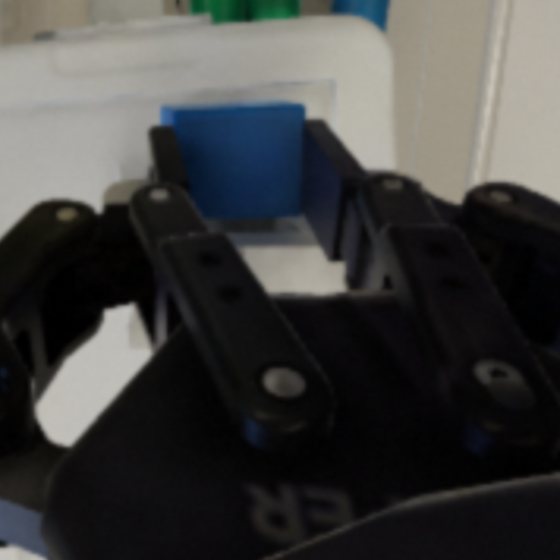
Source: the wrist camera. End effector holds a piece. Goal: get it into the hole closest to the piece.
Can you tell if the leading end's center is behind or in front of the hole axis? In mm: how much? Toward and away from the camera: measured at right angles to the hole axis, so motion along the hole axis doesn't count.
Can't tell exactly from this view: somewhere between 13 mm in front and 0 mm. I'd look again from closer, or from another side.
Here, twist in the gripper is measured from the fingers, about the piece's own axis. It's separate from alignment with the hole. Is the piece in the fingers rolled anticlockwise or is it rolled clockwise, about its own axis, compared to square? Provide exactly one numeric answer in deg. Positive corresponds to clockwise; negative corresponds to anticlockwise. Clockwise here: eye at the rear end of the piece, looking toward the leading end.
-0.7
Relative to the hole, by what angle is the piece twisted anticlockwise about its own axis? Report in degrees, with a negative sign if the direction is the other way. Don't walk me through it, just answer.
-0.4
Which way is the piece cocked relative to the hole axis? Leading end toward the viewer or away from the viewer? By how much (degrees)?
1.1° toward
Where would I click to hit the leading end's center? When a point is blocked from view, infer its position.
(229, 211)
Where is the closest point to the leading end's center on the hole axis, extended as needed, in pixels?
(227, 209)
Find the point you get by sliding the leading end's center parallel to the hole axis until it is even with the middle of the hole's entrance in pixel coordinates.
(228, 224)
